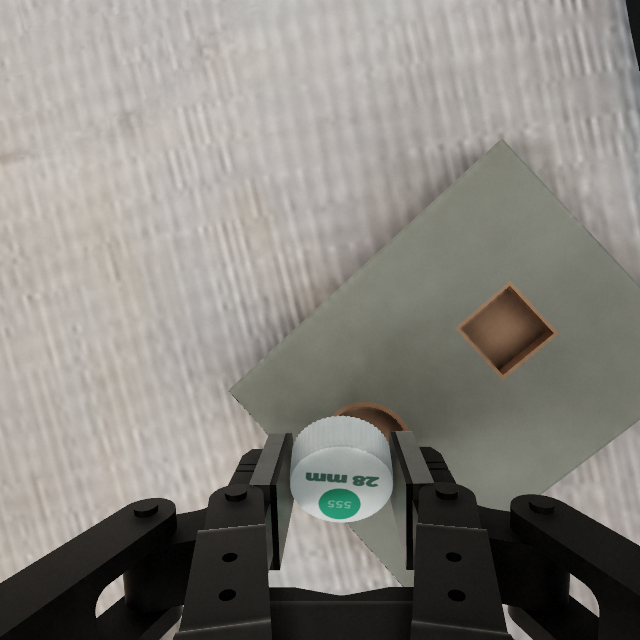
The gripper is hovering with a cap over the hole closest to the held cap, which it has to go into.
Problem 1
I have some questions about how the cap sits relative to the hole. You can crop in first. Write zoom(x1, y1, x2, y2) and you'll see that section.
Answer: zoom(200, 280, 440, 520)
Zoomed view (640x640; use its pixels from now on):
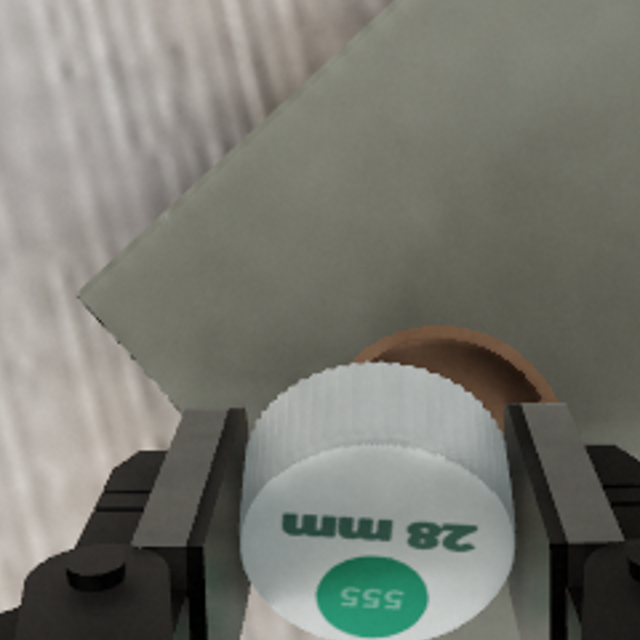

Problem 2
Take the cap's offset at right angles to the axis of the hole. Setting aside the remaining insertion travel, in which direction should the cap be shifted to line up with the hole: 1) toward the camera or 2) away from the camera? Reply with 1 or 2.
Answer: 2

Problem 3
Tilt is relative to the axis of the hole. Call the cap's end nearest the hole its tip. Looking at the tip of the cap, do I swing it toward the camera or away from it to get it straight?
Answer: Away

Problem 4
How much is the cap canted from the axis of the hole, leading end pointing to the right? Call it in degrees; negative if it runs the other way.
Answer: -11

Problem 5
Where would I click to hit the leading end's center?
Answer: (376, 467)

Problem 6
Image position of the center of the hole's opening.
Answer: (442, 449)

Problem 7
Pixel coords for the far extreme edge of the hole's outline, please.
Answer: (417, 554)

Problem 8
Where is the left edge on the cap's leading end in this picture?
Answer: (244, 450)

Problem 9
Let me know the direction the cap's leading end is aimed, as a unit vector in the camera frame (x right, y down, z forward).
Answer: [0.03, -0.44, 0.90]

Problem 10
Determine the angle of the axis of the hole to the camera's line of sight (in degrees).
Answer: 20

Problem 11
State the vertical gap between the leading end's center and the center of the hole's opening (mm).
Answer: 32

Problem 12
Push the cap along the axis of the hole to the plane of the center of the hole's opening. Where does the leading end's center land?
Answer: (399, 386)

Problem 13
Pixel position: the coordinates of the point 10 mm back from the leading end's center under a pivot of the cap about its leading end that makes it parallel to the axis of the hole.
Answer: (366, 500)
